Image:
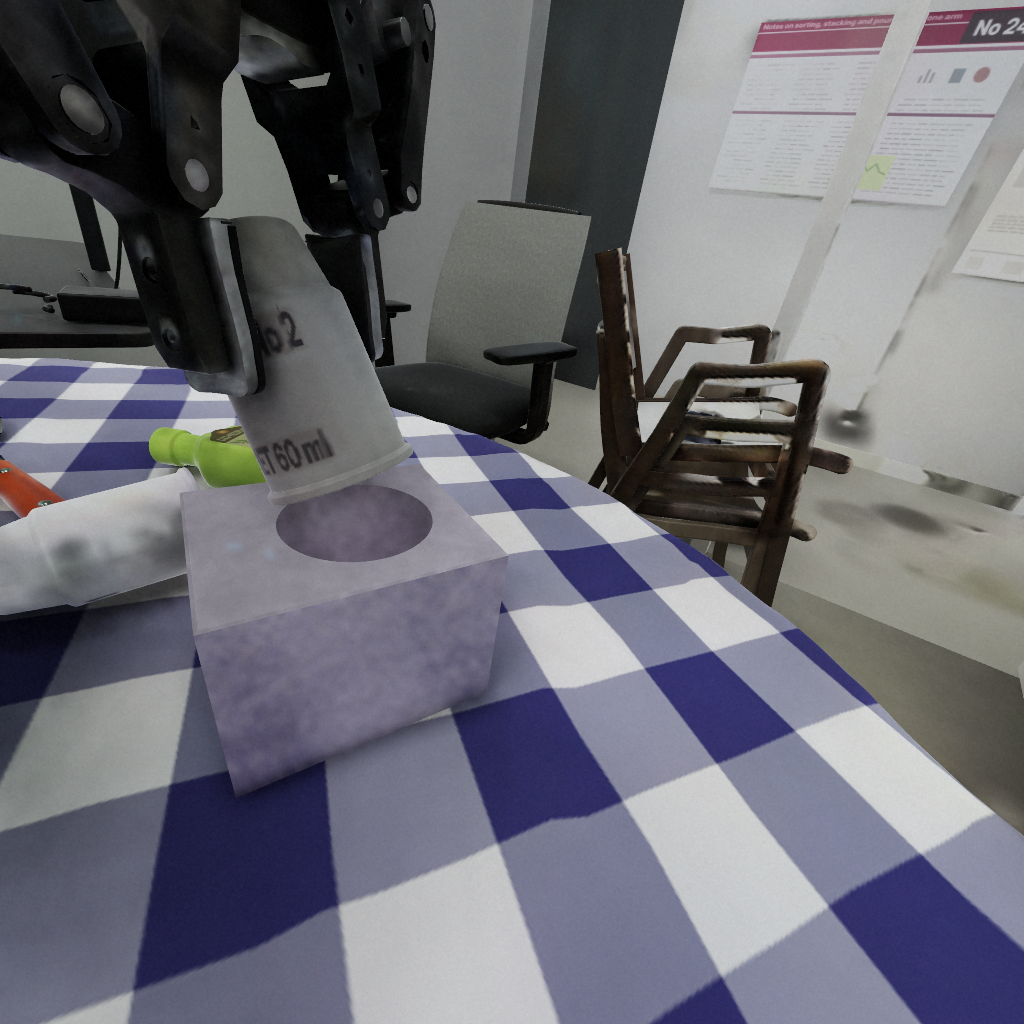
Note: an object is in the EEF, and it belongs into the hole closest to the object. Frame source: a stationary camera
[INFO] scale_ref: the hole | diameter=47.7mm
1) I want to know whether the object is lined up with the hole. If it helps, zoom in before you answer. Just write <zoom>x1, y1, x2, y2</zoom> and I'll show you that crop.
<zoom>130, 100, 620, 590</zoom>
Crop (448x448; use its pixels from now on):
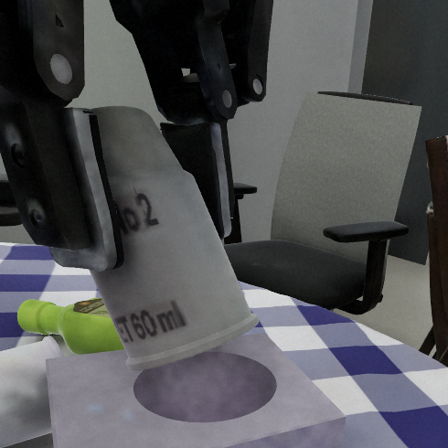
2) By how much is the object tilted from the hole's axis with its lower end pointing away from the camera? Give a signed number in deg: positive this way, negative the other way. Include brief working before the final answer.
If it were straight, the object would be seen about 64° from end-on
It's seen about 82° from end-on
Its rear end leans 82 - 64 = 18° farther from the camera, so its lower end points closer to the camera
Final answer: -18
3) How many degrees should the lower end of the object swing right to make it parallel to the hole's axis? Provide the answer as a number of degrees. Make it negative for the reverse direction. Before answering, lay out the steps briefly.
Lower end at (196, 343)
50 mm back along its center line: (131, 194)
If it were straight, that would be at (190, 188)
The difference has a component of 63.6 px left
At about 3.64 px/mm, that's 63.6 / 3.64 = 17.5 mm
Its rear end leans asin(17.5 / 50) = 20° that way, so its lower end points right
Final answer: -20
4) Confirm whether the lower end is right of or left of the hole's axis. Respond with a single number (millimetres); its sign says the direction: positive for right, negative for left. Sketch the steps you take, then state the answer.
Lower end at (196, 343), hole at (208, 382)
Gap along the axis ≈ 12.6 mm
Pushed straight in, it lands at (197, 374)
Its miss has a component of 10.4 px left
Scale that way ≈ 2.95 px/mm
Offset = 10.4 / 2.95 = 3.5 mm
Final answer: -3.5
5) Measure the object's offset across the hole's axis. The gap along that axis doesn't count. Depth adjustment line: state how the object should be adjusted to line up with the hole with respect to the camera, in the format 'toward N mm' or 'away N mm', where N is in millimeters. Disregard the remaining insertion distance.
toward 5.5 mm
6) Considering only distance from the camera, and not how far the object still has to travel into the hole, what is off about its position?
It is too far from the camera
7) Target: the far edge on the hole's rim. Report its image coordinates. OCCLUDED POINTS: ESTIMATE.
(206, 351)
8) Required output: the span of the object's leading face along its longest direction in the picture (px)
139
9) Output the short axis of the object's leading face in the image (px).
19
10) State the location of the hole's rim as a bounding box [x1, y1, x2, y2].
[134, 351, 276, 422]
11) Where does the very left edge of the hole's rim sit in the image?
(133, 385)
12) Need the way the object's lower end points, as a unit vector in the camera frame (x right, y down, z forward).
[0.29, 0.90, 0.32]
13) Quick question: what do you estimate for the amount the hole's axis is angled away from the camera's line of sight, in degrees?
59
